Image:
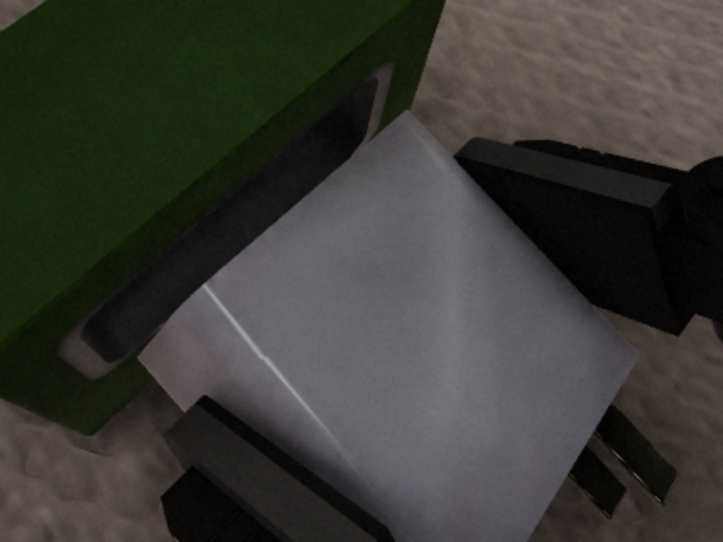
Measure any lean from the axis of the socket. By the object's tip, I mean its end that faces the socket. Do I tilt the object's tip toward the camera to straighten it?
No.

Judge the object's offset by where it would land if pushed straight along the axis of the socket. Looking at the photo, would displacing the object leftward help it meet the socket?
Yes
